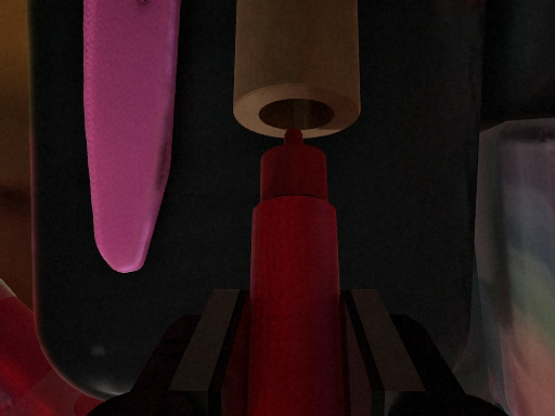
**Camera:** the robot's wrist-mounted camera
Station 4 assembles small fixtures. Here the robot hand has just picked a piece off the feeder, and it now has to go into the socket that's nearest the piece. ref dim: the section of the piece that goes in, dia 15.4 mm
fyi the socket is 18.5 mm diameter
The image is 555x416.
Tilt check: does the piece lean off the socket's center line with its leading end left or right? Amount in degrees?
Left, 1°
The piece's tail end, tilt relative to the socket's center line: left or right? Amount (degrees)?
Right, 1°
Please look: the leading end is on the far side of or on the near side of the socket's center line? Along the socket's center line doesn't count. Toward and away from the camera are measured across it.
Far side
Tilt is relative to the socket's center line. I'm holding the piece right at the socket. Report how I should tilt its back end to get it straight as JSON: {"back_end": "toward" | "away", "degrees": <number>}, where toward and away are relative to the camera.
{"back_end": "away", "degrees": 11}
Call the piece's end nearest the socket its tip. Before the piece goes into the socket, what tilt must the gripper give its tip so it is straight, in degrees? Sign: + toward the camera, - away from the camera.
+11°
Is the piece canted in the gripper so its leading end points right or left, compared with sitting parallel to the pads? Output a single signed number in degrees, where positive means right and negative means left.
0
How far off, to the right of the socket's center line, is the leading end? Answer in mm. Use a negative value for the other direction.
-0.7
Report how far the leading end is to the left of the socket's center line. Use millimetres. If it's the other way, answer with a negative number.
0.7
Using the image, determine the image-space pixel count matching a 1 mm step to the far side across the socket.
1.7
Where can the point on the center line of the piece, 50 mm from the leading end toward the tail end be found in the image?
(295, 340)
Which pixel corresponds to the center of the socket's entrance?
(296, 115)
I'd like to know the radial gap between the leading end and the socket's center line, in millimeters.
1.6 mm
